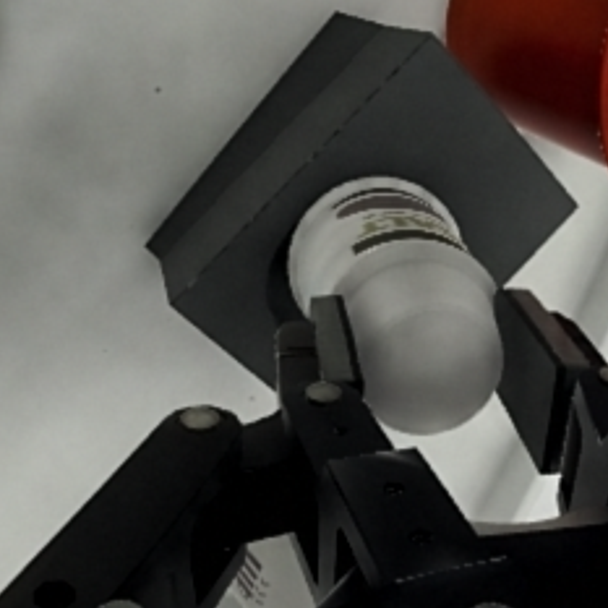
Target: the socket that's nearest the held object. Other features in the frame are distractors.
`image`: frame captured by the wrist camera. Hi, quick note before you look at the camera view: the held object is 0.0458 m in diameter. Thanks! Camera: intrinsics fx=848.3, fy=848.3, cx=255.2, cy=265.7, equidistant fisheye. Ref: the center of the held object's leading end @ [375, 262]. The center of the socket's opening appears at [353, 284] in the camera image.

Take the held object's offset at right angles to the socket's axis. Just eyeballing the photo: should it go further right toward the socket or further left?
It should go further left.
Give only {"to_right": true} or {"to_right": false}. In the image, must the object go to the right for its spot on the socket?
{"to_right": false}
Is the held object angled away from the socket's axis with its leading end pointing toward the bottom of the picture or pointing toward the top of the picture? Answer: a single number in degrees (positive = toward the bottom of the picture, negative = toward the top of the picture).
1
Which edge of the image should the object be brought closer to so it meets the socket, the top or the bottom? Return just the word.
bottom
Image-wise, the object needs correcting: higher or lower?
Lower
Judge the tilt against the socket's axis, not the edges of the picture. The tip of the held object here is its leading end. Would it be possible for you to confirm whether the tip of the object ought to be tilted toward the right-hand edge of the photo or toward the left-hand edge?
It ought to be tilted toward the left-hand edge.
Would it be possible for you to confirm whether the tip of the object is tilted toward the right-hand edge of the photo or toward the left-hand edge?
It is tilted toward the right-hand edge.
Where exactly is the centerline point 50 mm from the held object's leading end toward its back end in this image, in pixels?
[413, 336]
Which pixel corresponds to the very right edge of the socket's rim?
[436, 279]
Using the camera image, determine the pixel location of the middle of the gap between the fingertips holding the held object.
[413, 336]
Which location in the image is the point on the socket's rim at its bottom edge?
[350, 365]
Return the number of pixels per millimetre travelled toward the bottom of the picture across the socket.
3.5
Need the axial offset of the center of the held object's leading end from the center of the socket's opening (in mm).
5.7 mm
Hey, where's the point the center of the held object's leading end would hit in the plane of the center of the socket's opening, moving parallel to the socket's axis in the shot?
[369, 256]
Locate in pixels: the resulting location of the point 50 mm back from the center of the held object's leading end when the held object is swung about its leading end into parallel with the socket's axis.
[447, 337]
